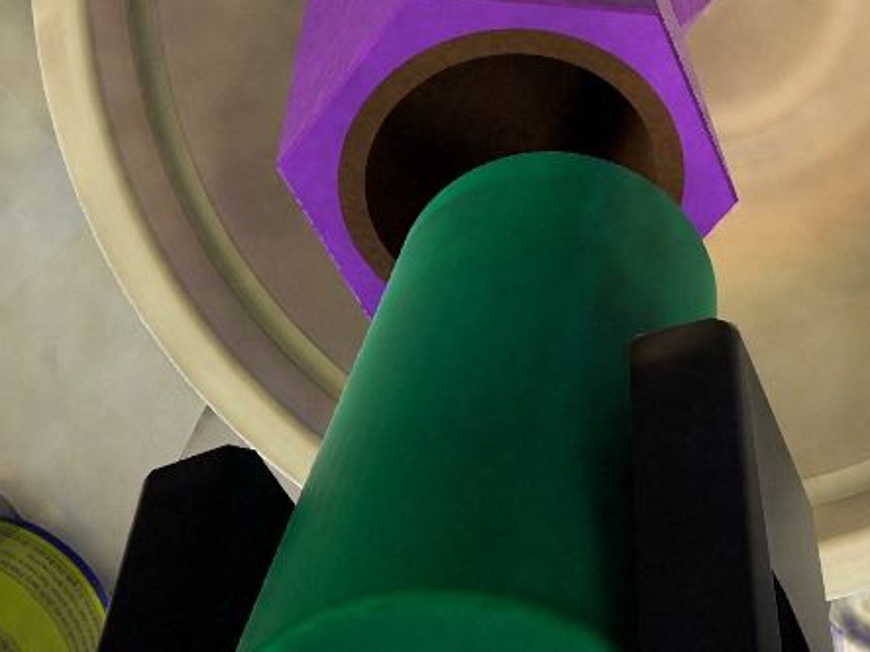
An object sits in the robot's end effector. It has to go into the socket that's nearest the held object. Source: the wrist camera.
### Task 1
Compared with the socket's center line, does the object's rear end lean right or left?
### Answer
left
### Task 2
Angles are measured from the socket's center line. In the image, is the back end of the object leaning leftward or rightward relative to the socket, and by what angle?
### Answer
Leftward, 9°
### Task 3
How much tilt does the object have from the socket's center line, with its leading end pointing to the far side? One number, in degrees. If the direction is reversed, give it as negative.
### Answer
7
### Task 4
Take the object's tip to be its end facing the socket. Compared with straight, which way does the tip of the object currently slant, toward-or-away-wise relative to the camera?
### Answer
Away from the camera
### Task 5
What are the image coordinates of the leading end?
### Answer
[556, 297]
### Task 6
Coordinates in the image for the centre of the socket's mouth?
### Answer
[513, 186]
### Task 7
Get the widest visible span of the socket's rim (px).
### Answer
294 px
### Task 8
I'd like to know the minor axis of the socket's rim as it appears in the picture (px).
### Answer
252 px
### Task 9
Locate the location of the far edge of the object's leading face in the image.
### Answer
[567, 432]
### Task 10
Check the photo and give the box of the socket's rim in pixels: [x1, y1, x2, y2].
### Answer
[365, 54, 658, 306]
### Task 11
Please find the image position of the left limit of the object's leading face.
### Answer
[398, 303]
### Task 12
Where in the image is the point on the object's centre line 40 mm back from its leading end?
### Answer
[503, 581]
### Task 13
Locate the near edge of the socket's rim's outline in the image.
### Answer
[498, 54]
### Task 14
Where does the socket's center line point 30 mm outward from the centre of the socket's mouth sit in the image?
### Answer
[528, 364]
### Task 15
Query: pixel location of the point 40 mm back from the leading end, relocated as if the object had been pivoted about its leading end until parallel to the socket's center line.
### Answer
[597, 630]
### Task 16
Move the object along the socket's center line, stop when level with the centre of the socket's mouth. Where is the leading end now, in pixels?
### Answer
[543, 186]
